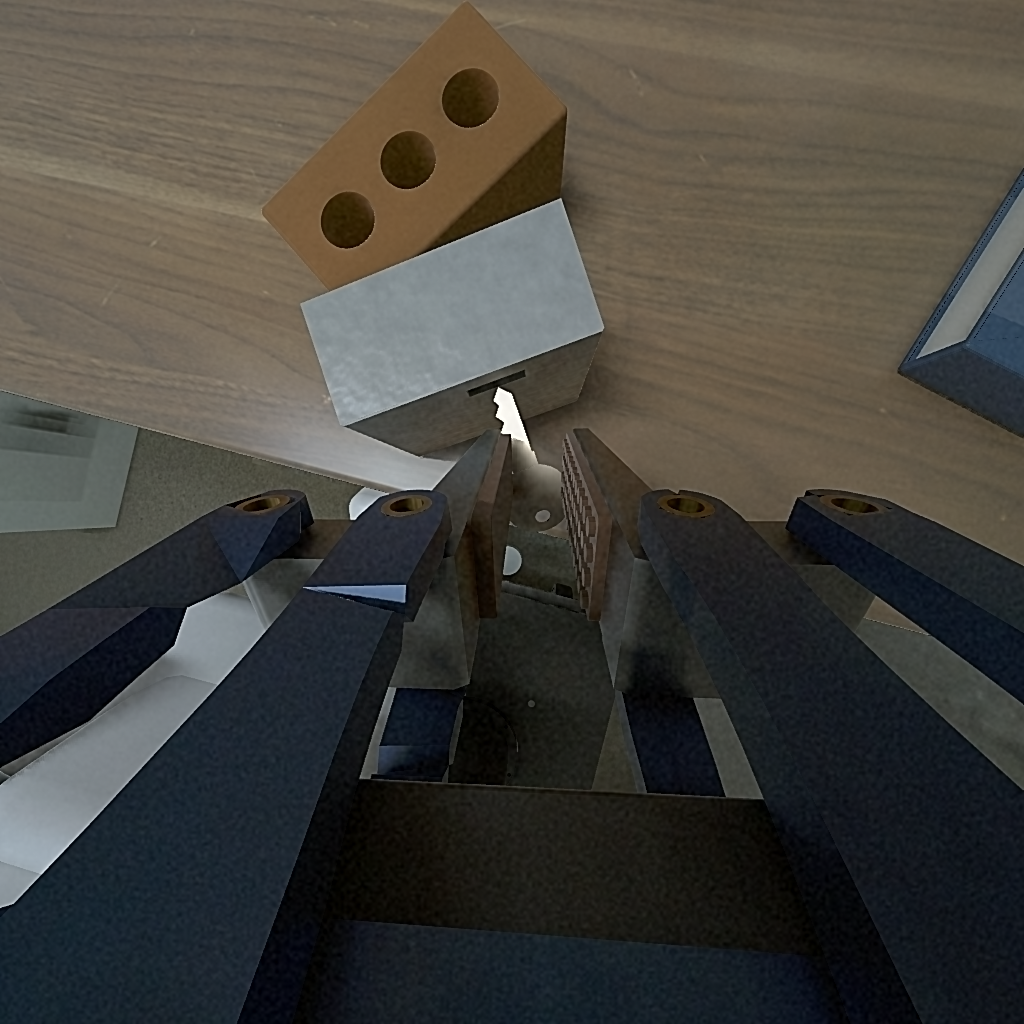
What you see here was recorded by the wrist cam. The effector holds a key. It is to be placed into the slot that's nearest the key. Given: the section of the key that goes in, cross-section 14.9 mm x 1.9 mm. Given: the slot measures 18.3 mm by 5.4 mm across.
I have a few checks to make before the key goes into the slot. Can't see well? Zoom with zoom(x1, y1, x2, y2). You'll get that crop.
zoom(400, 320, 650, 570)
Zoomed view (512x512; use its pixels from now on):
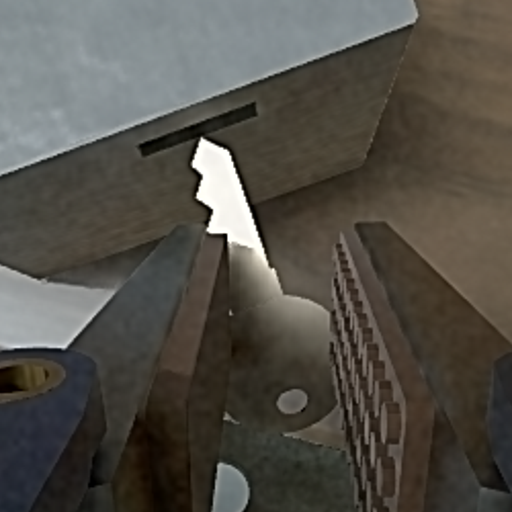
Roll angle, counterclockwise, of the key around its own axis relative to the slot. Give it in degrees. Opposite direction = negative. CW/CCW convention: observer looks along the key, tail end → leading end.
1
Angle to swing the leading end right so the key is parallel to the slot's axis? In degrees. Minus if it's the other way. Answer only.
0
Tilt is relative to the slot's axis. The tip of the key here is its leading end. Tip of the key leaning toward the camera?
Yes
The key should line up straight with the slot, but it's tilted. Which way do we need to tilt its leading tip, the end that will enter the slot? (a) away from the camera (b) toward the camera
a
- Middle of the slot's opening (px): (197, 130)
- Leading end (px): (203, 139)
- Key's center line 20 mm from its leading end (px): (247, 270)
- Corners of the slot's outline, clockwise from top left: (135, 145), (256, 101), (257, 115), (142, 157)
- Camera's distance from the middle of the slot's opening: 10.9 cm
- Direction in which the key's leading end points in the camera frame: [-0.32, -0.94, -0.13]
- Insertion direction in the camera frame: [-0.32, -0.95, 0.01]
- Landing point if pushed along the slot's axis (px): (199, 129)
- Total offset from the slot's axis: 0 mm
